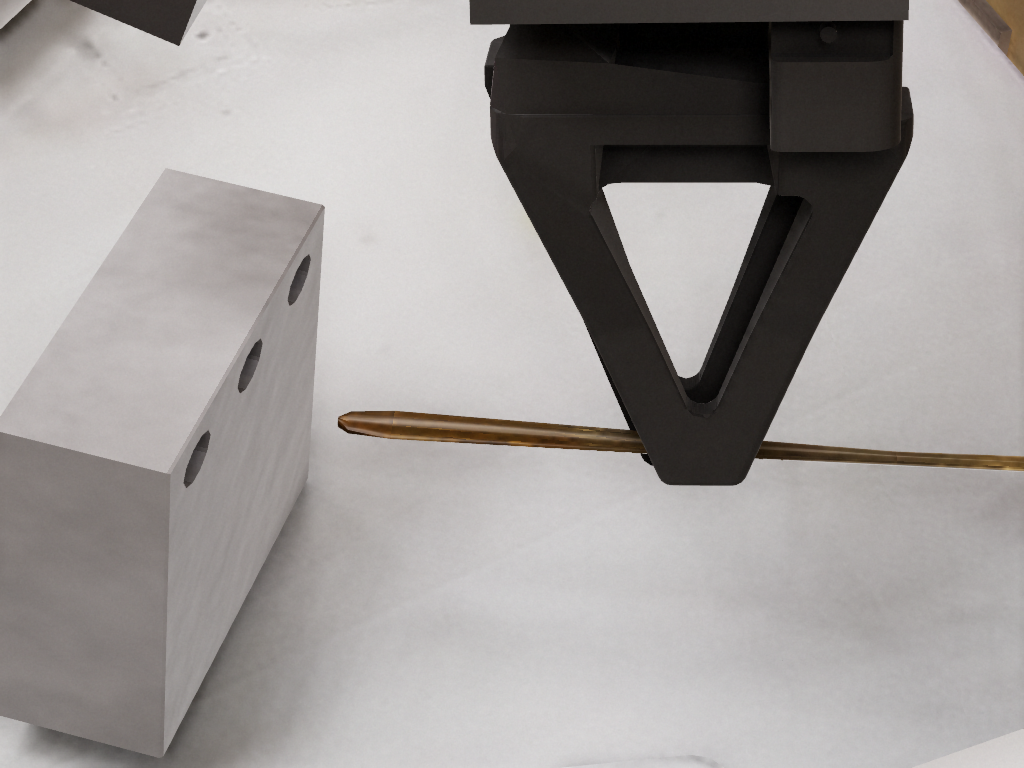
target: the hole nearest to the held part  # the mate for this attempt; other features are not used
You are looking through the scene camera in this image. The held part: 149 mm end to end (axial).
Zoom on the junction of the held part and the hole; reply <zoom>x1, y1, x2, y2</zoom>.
<zoom>170, 220, 590, 640</zoom>
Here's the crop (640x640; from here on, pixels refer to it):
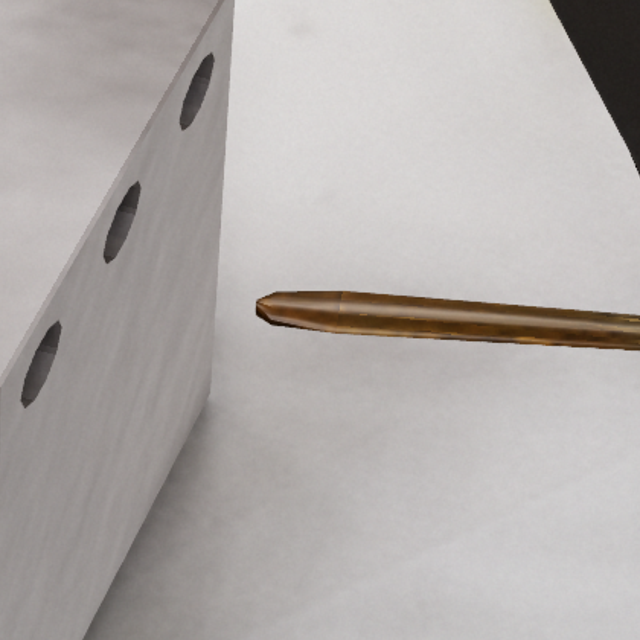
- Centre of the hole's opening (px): (122, 223)
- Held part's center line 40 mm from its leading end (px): (600, 329)
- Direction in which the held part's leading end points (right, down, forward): [-1.00, -0.06, 0.04]
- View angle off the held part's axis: 84°
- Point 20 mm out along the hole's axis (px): (287, 263)
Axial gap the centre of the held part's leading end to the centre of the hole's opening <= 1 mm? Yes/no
No
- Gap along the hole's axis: 16.4 mm
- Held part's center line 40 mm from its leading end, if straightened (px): (588, 388)
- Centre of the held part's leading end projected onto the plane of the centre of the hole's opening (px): (121, 274)
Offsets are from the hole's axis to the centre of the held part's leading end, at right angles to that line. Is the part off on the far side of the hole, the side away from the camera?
Yes
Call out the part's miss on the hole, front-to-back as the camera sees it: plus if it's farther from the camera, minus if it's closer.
+5.7 mm
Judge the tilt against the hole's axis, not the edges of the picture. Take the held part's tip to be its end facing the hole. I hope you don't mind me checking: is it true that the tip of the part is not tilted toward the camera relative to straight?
No
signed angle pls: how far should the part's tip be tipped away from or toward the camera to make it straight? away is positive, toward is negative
+6°
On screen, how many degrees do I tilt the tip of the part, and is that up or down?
10°, up
